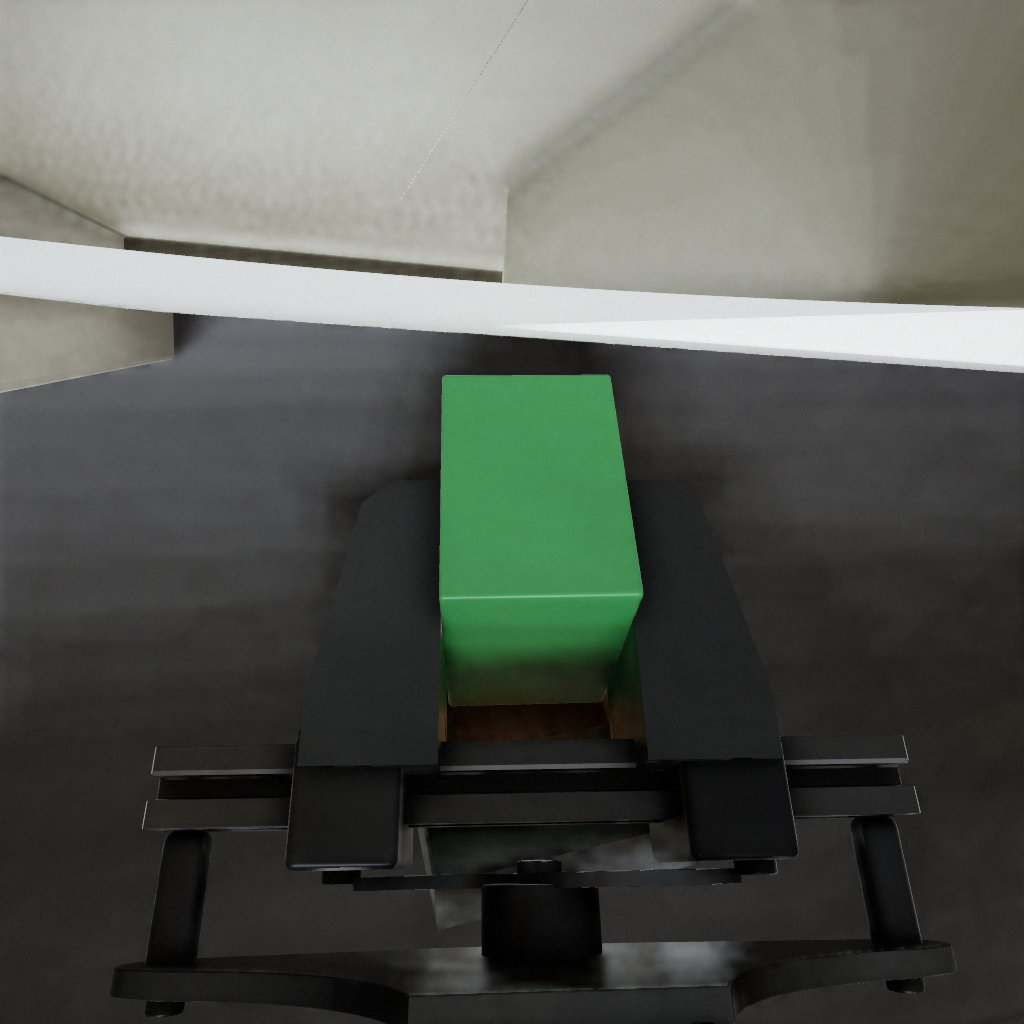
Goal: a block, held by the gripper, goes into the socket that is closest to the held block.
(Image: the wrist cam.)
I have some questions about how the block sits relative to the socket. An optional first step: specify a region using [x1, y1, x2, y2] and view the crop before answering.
[290, 310, 780, 800]
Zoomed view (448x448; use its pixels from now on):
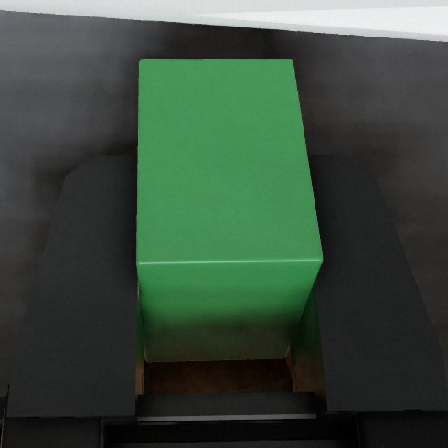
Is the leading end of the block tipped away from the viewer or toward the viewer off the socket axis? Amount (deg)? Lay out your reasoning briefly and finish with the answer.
Leading end at (210, 267)
30 mm back along its center line: (219, 182)
If it were straight, that would be at (221, 161)
The difference has a component of 19.3 px toward the viewer
At about 4.48 px/mm, that's 19.3 / 4.48 = 4.3 mm
Its tail end leans asin(4.3 / 30) = 8° that way, so its leading end points away from the viewer
So: Away, 8°
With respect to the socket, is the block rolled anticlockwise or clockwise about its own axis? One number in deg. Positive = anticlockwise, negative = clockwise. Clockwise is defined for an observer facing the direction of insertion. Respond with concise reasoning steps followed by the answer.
Across its leading end, its midline runs from (145, 269) to (275, 266)
Matched to the socket, that would run from (146, 280) to (273, 255)
So it's rolled about 11° clockwise
So: -11
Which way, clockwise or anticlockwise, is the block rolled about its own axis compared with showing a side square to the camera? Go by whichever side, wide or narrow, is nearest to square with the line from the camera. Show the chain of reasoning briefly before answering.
Across its leading end, its midline runs from (145, 269) to (275, 266)
Square to the camera, that would run from (146, 260) to (275, 274)
So it's rolled about 8° anticlockwise
So: Anticlockwise
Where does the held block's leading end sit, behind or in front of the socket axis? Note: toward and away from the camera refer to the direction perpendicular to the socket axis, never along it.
Behind
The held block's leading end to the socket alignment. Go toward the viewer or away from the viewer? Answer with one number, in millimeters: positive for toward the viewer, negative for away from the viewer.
2.4
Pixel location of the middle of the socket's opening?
(208, 294)
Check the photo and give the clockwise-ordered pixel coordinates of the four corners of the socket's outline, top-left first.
(118, 226), (249, 205), (313, 373), (156, 406)
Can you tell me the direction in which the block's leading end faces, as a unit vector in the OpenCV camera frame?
[-0.04, 0.56, 0.83]
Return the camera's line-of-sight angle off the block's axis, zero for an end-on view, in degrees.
27°
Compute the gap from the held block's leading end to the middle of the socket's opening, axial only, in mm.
5.7 mm
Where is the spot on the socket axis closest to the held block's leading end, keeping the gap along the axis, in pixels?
(210, 277)
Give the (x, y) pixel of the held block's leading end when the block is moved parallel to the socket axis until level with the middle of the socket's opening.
(209, 284)
